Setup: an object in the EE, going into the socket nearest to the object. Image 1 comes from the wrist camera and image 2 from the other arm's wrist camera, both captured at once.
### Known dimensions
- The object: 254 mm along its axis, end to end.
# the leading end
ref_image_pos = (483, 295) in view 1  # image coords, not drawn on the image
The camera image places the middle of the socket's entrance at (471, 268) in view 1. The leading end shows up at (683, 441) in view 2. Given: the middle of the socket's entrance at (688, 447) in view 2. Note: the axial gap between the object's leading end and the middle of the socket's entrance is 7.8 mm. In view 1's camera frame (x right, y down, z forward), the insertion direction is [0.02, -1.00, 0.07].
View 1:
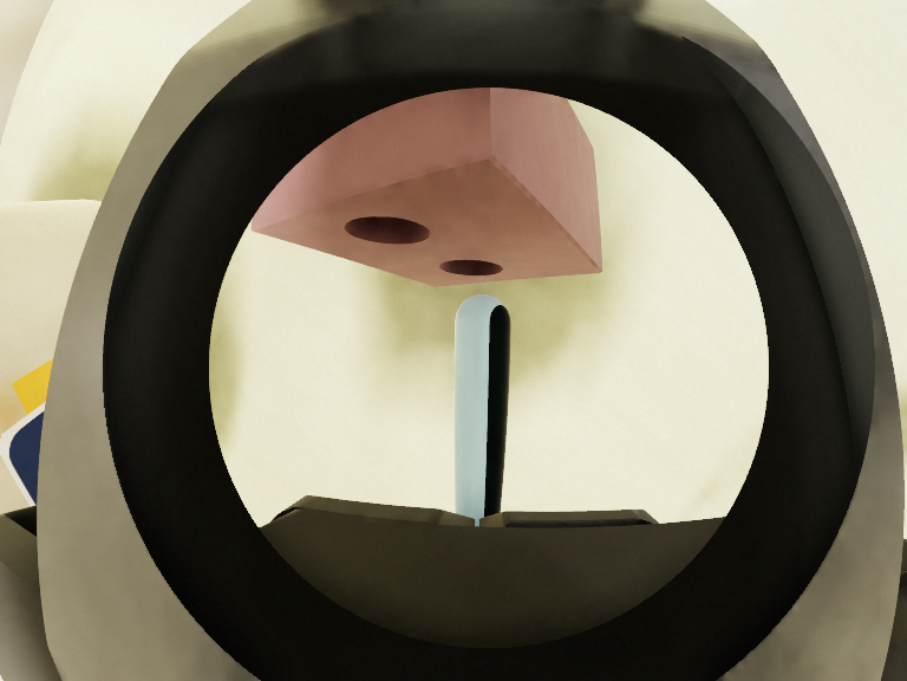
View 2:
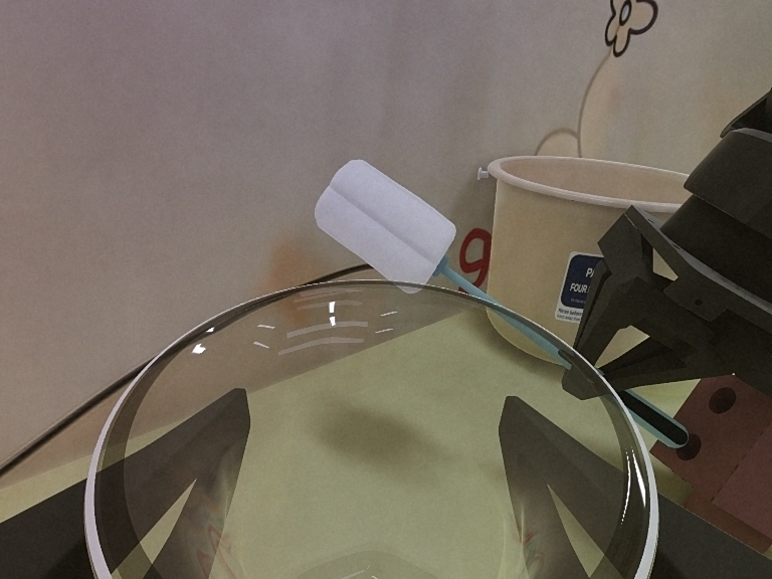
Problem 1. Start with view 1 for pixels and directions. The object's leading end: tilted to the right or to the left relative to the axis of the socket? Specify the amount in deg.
1 degree right
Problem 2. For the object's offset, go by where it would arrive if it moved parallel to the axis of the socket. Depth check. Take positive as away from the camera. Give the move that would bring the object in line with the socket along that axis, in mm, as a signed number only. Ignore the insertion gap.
+3.2
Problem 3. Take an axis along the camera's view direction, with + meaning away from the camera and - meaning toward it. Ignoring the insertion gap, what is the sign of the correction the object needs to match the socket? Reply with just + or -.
+
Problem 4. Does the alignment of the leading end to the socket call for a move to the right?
No
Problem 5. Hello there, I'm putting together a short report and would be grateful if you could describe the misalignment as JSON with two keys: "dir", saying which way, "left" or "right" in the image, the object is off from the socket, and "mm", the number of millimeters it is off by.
{"dir": "right", "mm": 3.2}
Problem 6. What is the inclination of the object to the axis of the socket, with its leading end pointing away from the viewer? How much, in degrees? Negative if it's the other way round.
+5
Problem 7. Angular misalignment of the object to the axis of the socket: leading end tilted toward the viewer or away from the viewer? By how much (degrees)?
5 degrees away
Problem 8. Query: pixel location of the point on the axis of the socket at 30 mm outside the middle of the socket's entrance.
(468, 383)
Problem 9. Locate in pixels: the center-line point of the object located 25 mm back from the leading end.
(479, 395)
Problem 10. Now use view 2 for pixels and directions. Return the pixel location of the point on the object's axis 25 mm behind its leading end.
(649, 417)
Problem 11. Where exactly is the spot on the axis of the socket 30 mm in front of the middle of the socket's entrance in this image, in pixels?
(644, 420)
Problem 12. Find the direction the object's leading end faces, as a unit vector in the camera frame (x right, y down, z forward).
[0.81, 0.58, 0.00]
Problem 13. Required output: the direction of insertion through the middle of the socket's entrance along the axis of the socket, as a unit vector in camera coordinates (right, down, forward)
[0.85, 0.52, -0.03]
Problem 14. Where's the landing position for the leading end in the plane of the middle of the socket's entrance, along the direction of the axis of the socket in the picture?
(694, 448)
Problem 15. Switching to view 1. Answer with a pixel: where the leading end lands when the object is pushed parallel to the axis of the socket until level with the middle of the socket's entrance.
(483, 265)
